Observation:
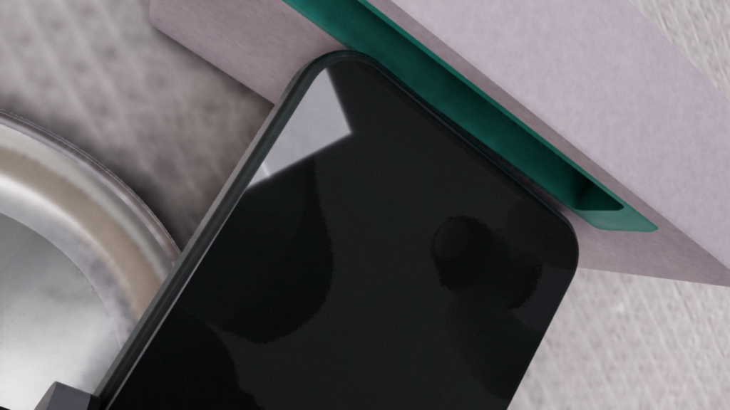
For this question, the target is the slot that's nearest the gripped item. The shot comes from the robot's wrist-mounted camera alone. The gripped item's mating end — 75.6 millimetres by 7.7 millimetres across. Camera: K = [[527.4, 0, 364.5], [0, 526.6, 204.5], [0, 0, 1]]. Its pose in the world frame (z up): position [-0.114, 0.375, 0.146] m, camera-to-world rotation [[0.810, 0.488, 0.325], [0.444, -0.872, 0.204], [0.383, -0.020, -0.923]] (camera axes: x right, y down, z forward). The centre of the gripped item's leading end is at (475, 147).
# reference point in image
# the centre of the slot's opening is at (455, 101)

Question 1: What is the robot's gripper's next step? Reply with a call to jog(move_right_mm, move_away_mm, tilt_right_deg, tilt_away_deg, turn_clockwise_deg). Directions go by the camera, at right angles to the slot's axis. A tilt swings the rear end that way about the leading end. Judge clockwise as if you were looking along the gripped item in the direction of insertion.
jog(-7.1, -12.6, 4, -4, -5)

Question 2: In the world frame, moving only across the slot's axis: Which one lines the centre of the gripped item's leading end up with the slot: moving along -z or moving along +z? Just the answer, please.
+z

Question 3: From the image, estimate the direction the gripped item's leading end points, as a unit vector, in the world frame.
[0.03, 1.00, 0.09]

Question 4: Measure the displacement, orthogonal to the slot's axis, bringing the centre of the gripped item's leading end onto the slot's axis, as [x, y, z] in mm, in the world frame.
[-11.9, 0.0, 8.3]
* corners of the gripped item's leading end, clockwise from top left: (344, 48), (360, 41), (583, 228), (558, 223)
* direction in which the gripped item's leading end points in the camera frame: [0.50, -0.85, 0.13]
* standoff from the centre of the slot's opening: 1.3 mm
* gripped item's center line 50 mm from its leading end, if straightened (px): (365, 379)
